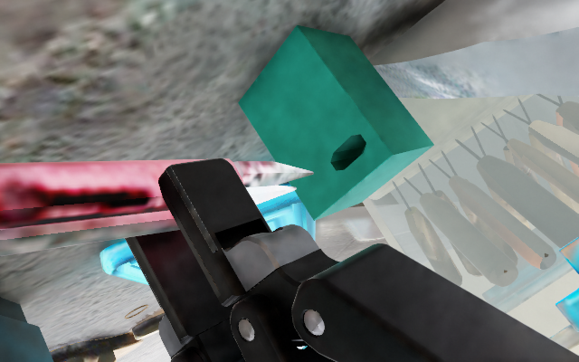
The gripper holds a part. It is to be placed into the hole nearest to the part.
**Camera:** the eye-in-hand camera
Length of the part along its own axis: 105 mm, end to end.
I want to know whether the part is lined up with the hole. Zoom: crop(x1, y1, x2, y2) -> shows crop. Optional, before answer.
crop(200, 110, 450, 360)
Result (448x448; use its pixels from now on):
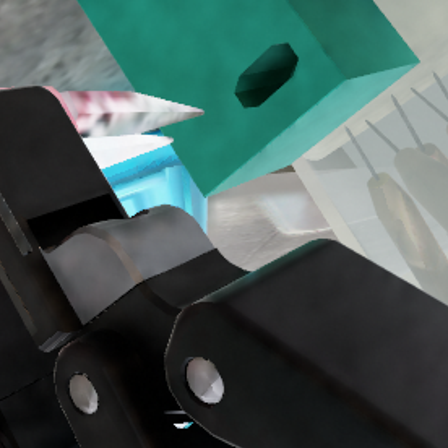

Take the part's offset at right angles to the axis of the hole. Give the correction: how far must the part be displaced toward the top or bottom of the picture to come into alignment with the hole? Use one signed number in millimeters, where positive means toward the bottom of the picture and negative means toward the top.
-7.5 mm

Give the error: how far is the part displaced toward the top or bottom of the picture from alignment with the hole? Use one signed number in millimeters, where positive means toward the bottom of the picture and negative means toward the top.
+7.5 mm

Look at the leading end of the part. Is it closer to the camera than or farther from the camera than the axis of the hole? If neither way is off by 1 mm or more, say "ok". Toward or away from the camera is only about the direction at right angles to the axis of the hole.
closer

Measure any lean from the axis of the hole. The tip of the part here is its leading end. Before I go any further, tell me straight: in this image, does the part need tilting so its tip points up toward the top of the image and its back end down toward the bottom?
Yes

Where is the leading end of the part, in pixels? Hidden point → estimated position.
(187, 126)

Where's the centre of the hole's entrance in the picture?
(265, 76)

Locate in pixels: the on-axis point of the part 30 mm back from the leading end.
(83, 134)

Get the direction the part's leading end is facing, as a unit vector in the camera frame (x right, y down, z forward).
[0.67, -0.05, 0.74]

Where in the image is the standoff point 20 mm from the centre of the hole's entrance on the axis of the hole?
(223, 84)

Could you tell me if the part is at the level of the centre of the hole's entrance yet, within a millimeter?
no

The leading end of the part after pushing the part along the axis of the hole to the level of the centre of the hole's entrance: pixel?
(289, 100)

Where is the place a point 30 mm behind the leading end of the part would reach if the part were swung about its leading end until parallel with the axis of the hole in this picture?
(91, 150)

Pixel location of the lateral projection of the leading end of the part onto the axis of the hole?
(160, 97)

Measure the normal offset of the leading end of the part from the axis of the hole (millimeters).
9.3 mm
